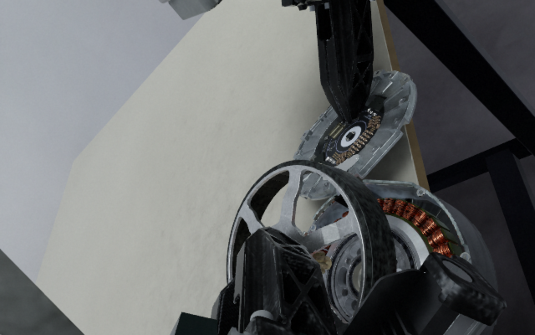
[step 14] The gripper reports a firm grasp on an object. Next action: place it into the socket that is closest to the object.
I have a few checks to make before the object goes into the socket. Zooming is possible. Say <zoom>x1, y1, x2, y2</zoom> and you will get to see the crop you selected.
<zoom>290, 230, 390, 330</zoom>
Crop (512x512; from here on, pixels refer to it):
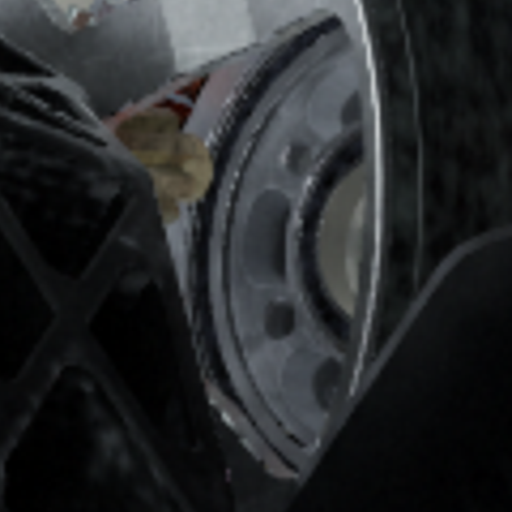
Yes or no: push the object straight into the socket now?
No. Tilt the object's rear end 11 degrees toward the top of the picture and 3 degrees away from the viewer, pivoting on its leading end. Move the object 10.8 mm toward the viewer. Then guide it straight in.
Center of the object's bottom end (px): [186, 167]
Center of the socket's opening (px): [387, 238]
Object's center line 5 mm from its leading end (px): [148, 166]
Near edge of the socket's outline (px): [456, 262]
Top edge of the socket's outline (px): [410, 155]
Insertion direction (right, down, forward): [0.74, 0.36, 0.56]
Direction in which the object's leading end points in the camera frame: [0.76, 0.18, 0.63]
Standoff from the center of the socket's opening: 15.6 mm
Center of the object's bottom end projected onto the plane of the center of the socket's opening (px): [297, 206]
